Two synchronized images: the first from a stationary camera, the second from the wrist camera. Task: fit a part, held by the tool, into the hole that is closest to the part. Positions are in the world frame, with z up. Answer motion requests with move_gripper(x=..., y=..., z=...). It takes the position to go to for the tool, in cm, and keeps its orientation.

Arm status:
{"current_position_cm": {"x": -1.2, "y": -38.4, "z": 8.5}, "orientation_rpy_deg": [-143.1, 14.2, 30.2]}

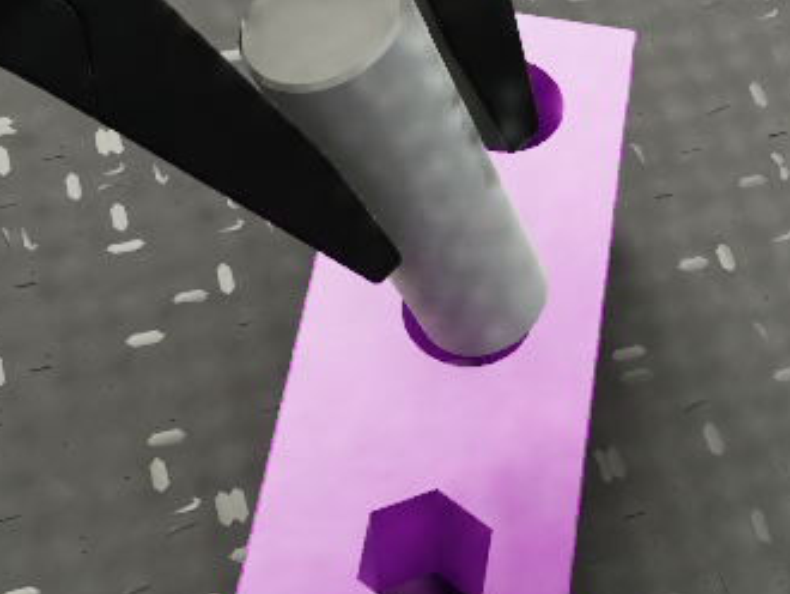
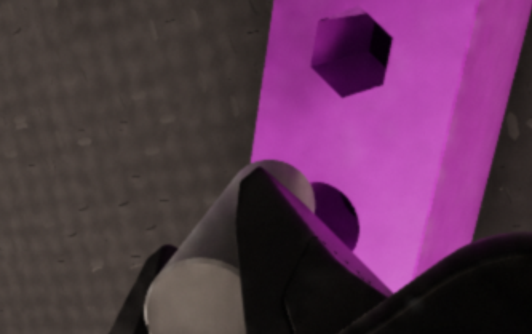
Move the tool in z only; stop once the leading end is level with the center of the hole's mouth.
move_gripper(x=-1.2, y=-38.4, z=6.7)
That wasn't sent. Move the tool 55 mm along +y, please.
move_gripper(x=-1.2, y=-32.9, z=8.5)
